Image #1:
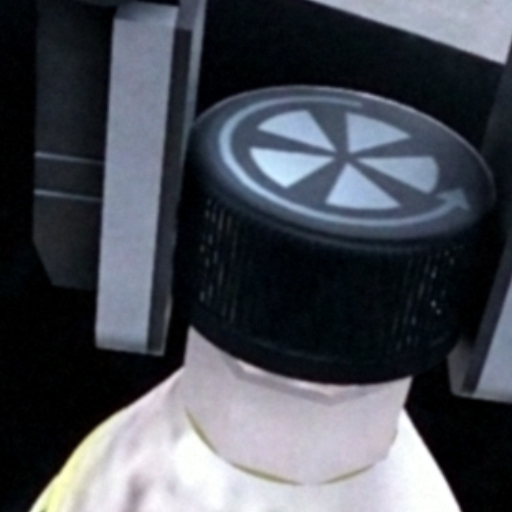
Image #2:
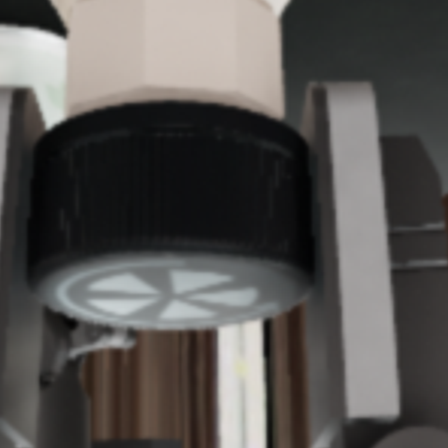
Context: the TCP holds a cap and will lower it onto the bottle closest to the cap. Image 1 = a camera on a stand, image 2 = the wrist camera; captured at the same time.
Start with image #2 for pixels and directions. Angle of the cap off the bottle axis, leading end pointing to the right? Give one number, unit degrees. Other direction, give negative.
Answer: 0
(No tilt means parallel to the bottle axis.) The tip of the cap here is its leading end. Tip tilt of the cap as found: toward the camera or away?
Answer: As found, the tip is tilted 6° away from the camera.
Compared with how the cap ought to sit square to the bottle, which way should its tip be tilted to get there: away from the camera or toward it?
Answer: Toward it
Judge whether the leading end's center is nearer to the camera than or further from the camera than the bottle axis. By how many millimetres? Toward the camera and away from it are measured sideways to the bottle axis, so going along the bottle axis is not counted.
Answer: further, 0.2 mm
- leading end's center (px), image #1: (317, 291)
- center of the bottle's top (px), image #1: (311, 318)
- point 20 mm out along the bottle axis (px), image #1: (345, 168)
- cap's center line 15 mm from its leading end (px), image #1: (342, 167)
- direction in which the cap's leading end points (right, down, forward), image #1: [-0.17, 0.77, 0.62]
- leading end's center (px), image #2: (171, 161)
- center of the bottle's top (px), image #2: (171, 126)
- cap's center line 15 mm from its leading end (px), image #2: (171, 286)
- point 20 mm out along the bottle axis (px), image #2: (172, 297)
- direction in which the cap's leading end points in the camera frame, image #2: [0.00, -0.83, 0.55]
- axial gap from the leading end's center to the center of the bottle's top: 4.2 mm
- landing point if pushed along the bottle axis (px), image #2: (171, 126)
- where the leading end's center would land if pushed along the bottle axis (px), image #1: (311, 320)
